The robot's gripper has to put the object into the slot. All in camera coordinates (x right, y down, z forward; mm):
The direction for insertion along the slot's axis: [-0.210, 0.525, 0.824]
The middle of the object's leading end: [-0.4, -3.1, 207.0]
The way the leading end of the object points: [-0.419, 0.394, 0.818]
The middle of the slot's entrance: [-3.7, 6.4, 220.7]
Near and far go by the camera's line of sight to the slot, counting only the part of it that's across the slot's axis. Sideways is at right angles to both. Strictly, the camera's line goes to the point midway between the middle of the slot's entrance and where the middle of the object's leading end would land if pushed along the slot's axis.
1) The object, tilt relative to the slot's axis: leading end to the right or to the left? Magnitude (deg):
14.0° left
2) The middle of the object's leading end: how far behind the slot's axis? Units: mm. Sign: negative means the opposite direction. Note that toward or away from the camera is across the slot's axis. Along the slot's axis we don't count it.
0.5
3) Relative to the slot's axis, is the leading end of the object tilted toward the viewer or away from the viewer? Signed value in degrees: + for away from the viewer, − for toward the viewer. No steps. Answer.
2.1
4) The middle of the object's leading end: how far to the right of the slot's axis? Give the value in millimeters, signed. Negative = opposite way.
-0.5
